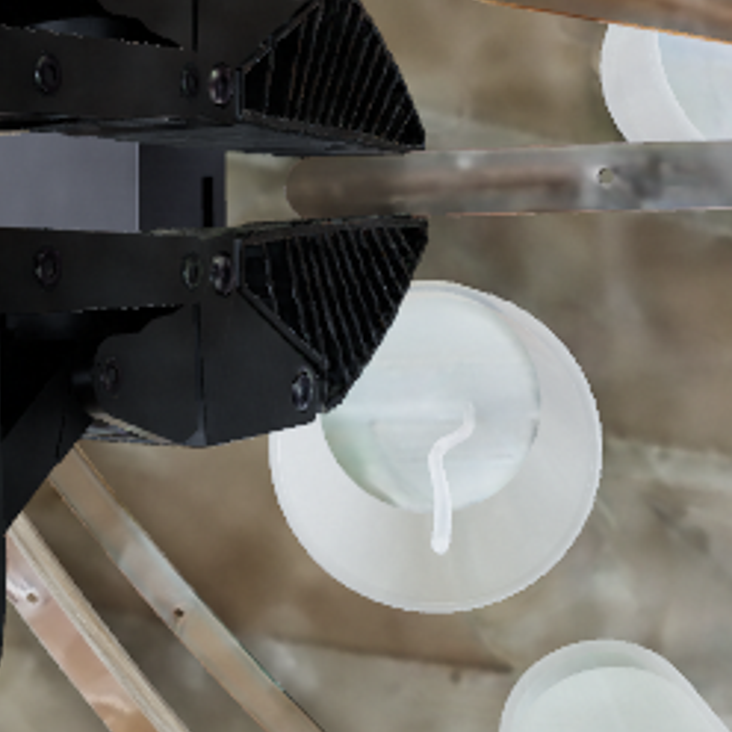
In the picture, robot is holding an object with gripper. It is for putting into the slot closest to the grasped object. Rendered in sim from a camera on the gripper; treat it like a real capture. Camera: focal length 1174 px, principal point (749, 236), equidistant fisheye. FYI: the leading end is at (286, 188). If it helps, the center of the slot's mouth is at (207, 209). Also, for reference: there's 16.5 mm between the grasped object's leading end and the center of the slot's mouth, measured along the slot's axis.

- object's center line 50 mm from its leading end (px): (565, 179)
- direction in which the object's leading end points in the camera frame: [-0.99, 0.02, 0.10]
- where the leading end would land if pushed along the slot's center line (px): (213, 190)
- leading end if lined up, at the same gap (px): (281, 208)
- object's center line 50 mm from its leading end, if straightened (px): (552, 182)
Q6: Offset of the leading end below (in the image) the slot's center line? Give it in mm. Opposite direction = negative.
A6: -3.2
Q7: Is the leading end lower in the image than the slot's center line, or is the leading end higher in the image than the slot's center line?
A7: higher
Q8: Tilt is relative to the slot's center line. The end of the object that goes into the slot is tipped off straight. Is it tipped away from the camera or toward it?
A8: toward
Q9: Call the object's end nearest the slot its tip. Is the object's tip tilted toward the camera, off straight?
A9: Yes.
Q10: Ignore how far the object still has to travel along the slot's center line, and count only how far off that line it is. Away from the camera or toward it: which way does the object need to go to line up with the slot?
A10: toward
